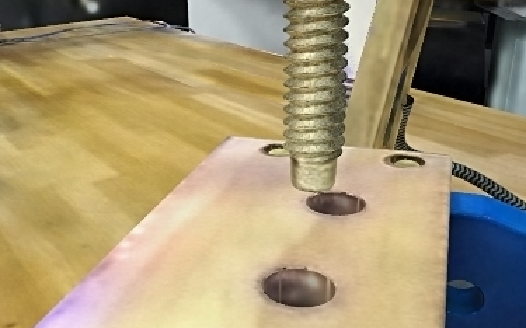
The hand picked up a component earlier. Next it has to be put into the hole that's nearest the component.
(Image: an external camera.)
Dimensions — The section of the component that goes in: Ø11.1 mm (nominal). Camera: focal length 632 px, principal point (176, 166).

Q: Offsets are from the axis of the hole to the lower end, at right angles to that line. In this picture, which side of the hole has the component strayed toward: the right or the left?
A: It has strayed toward the right.

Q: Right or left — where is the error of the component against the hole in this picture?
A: Right

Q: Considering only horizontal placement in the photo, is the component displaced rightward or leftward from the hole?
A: It's displaced rightward.

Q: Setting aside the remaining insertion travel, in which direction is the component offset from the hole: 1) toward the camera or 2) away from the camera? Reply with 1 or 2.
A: 2
